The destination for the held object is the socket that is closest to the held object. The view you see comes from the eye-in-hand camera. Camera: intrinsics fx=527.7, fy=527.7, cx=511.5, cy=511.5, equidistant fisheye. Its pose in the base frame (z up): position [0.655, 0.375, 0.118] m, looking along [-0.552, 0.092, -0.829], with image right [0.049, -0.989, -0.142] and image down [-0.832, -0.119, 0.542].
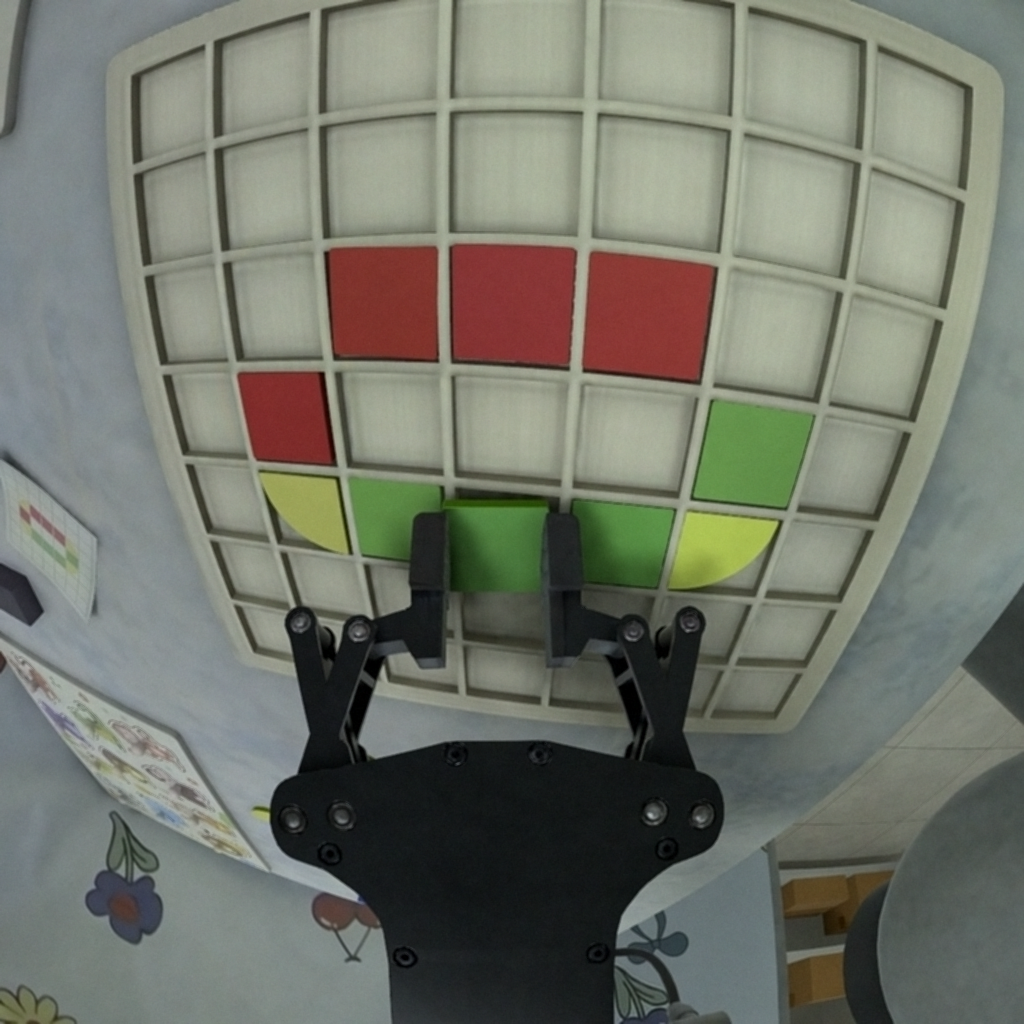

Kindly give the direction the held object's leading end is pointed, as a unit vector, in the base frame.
[-0.06, 0.18, -0.98]
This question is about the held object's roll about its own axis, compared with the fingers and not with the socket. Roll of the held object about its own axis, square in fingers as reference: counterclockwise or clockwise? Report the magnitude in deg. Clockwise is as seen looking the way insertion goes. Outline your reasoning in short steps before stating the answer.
Across its leading end, its midline runs from (444, 543) to (545, 543)
Square in the fingers, that would run from (444, 543) to (545, 543)
So it's rolled about 0°
Answer: 0 degrees
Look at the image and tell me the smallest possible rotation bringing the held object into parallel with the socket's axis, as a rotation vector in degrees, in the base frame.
[-10, -3, 0]
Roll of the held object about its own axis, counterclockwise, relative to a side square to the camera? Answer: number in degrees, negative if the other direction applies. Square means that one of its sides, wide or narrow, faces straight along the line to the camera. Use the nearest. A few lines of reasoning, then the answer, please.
Across its leading end, its midline runs from (444, 543) to (545, 543)
Square to the camera, that would run from (444, 544) to (545, 542)
So it's rolled about 1° clockwise
Answer: -1
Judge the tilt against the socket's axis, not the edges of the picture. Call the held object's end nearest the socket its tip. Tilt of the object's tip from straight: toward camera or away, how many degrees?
Away, 5°
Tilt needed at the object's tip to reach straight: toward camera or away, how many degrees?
Toward, 5°
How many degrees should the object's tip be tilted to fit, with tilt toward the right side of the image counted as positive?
9°
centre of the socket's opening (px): (506, 535)
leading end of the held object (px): (495, 543)
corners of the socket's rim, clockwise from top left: (454, 486), (560, 496), (553, 579), (458, 569)
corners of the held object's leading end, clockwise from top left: (442, 499), (548, 500), (542, 583), (447, 583)
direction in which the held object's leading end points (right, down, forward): [-0.04, -0.51, 0.86]
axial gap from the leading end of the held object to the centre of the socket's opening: 4.3 mm
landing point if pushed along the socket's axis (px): (497, 534)
